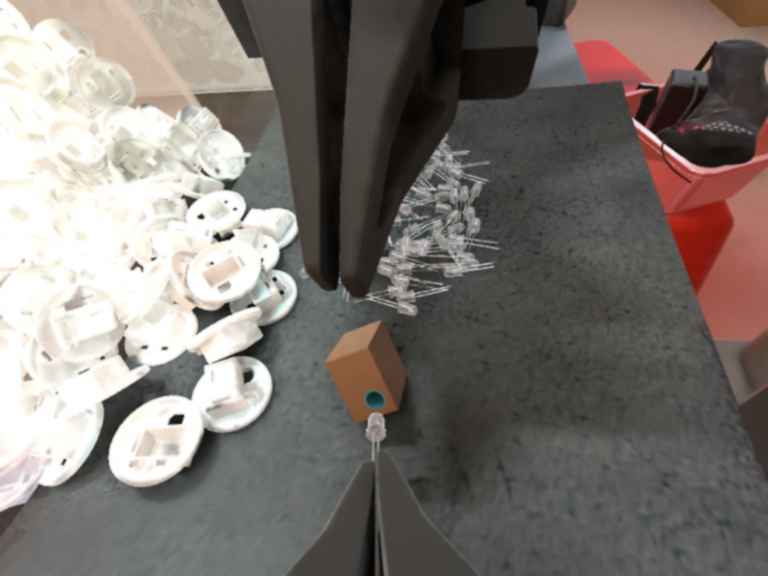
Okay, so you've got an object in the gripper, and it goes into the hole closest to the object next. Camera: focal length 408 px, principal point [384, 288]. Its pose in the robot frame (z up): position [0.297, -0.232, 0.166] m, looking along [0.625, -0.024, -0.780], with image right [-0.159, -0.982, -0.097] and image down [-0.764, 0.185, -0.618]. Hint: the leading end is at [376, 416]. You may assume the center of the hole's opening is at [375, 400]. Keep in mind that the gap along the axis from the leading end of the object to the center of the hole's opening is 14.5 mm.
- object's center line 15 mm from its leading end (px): [375, 448]
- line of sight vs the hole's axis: 33 degrees
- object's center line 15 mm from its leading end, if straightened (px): [366, 447]
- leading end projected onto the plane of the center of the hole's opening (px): [384, 392]

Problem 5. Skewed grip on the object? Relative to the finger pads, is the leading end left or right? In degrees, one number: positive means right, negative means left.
1

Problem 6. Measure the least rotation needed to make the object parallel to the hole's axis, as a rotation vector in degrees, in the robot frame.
[-5, 2, -8]

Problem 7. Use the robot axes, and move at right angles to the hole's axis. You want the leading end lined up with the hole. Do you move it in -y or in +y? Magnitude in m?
0.0037 m +y

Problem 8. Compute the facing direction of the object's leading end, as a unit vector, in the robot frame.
[0.81, -0.08, -0.58]

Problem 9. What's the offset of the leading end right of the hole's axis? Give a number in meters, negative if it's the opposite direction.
0.0022

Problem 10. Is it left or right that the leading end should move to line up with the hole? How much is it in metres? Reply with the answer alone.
0.0022 m left

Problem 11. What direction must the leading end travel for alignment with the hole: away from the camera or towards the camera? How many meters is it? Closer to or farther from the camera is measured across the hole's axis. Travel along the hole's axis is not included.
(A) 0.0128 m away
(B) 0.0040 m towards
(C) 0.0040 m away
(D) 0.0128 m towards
C

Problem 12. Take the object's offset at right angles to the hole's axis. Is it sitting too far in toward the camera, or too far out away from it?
Too far in toward the camera

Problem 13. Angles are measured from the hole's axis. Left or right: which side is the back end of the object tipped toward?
Right

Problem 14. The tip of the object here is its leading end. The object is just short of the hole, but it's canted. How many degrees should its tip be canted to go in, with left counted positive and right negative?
-9°
